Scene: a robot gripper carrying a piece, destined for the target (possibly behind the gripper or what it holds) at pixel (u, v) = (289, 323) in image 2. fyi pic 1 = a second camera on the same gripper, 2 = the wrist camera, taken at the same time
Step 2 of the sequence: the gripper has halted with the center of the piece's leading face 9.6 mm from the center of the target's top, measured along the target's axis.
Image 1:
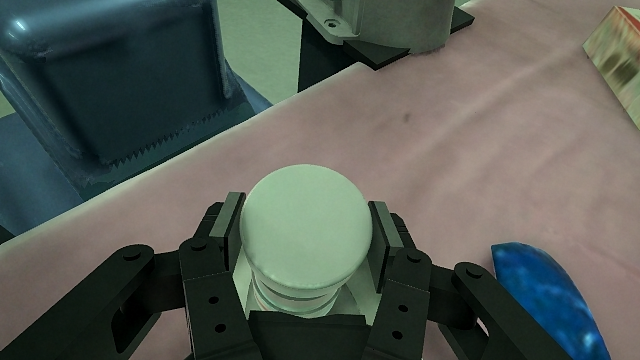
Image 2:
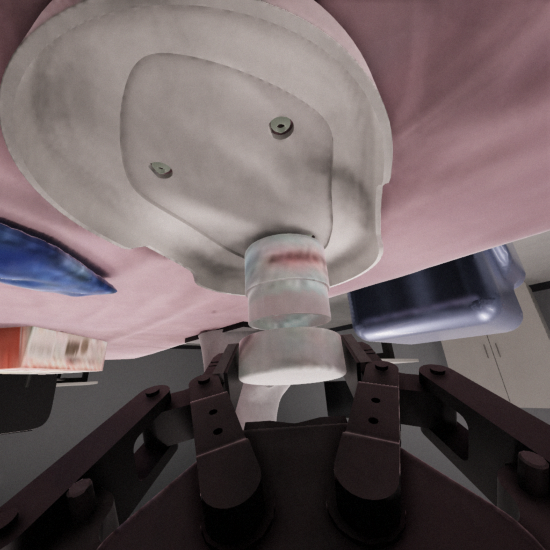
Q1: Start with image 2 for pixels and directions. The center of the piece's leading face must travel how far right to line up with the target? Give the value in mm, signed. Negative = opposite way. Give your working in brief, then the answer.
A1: Leading end at (289, 342), target at (289, 323)
Gap along the axis ≈ 9.6 mm
Pushed straight on, it lands at (288, 324)
Its miss has a component of 1.4 px left
Scale that way ≈ 1.79 px/mm
Offset = 1.4 / 1.79 = 0.8 mm
Answer: +0.8

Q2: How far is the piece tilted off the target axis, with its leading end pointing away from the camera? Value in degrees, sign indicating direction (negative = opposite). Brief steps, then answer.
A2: If it were straight, the piece would be seen about 83° from end-on
It's seen about 76° from end-on
Its rear end leans 83 - 76 = 7° toward the camera, so its leading end points away from the camera
Answer: +7

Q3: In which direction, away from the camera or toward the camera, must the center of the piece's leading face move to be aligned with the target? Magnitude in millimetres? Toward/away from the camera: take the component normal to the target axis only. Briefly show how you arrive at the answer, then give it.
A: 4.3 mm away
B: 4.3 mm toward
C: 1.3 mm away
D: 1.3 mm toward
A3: Image 2: leading end at (289, 342), target at (289, 323)
Image 1: leading end at (304, 235), target at (301, 252)
Let g be the gap along the axis, d the offset away from image 2's camera, and s the offset to the right in image 2
s ≈ -0.8 mm
In image 2 it looks 10.2 mm out along the axis: 0.98 g + 0.19 d = 10.2
In image 1 it looks 7.9 mm out along the axis: 0.41 g + 0.91 d - 0.08 s = 7.9
Solving: g = 9.6 mm, d = 4.3 mm
Answer: B

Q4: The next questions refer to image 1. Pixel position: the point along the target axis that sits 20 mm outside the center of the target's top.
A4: (304, 233)

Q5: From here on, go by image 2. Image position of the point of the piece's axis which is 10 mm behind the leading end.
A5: (291, 360)

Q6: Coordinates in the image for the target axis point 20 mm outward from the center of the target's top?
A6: (292, 361)

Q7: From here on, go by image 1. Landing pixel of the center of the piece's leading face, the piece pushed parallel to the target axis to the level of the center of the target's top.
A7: (303, 244)

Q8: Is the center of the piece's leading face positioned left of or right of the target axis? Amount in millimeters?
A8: 0.4 mm right

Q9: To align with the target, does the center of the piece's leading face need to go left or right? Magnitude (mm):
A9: 0.4 mm left
